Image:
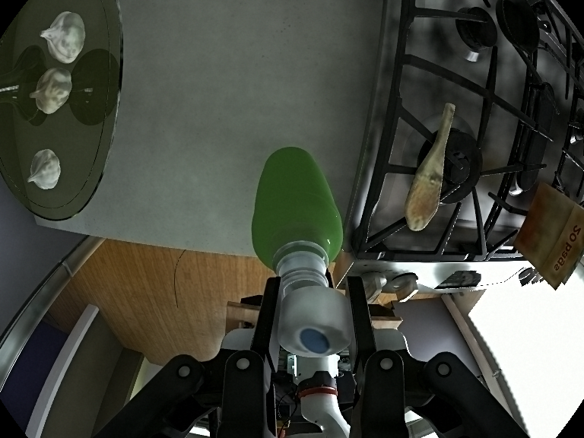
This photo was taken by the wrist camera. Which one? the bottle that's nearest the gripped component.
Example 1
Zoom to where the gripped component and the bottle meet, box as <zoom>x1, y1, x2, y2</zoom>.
<zoom>210, 210, 380, 380</zoom>
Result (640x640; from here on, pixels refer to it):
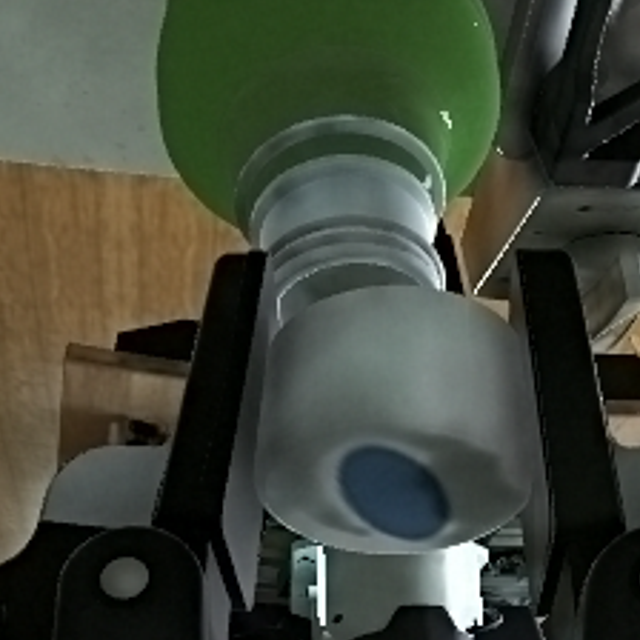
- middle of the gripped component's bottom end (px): (395, 372)
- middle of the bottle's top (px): (352, 320)
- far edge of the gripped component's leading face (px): (401, 443)
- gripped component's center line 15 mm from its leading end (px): (395, 481)
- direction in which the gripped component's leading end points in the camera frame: [0.07, -0.50, 0.87]
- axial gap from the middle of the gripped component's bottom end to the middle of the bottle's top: 18.6 mm
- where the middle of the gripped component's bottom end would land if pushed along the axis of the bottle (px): (381, 262)
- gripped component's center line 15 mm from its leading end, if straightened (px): (409, 480)

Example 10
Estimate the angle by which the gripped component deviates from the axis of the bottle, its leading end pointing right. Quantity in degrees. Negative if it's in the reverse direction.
6

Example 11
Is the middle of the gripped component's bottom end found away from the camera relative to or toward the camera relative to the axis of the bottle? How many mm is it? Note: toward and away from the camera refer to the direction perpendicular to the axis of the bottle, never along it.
toward, 10.7 mm

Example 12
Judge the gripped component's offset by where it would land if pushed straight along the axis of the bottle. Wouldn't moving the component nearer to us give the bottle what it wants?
No
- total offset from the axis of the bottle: 11.7 mm
